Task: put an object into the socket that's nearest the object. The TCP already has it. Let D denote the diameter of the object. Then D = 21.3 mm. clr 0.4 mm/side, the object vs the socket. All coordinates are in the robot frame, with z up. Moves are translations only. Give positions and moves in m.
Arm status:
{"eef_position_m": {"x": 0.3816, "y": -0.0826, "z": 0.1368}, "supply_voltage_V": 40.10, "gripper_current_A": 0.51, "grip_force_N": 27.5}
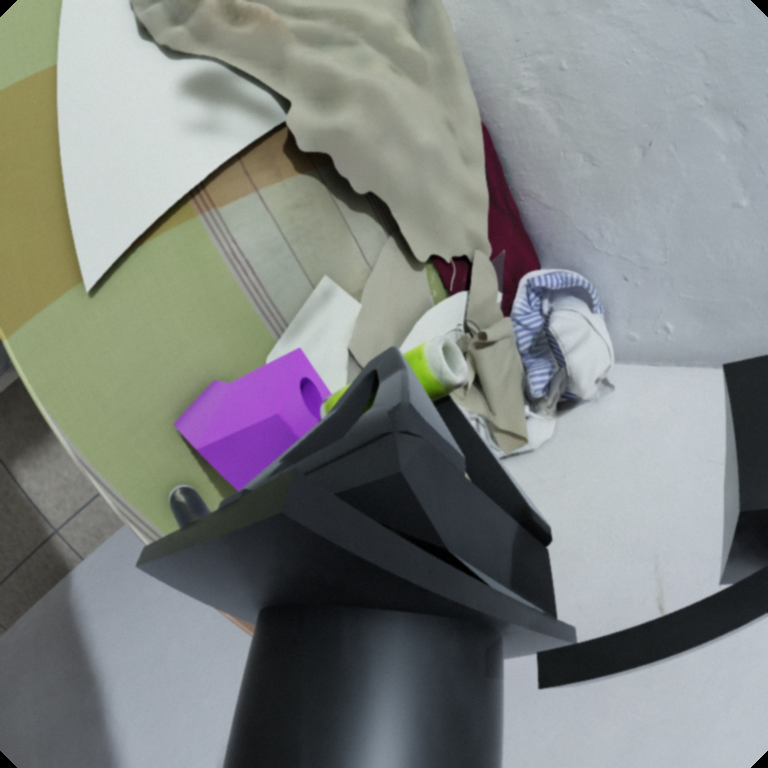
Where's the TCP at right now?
{"x": 0.3816, "y": -0.0826, "z": 0.1368}
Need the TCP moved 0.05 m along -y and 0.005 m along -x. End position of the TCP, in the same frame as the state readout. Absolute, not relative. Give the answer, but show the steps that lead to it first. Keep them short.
Now at {"x": 0.3816, "y": -0.0826, "z": 0.1368}
Move by {"x": -0.0050, "y": -0.0500, "z": 0.0000}
x: 0.3816 - 0.0050 = 0.3766
y: -0.0826 - 0.0500 = -0.1326
z: 0.1368 + 0.0000 = 0.1368
Final answer: {"x": 0.3766, "y": -0.1326, "z": 0.1368}
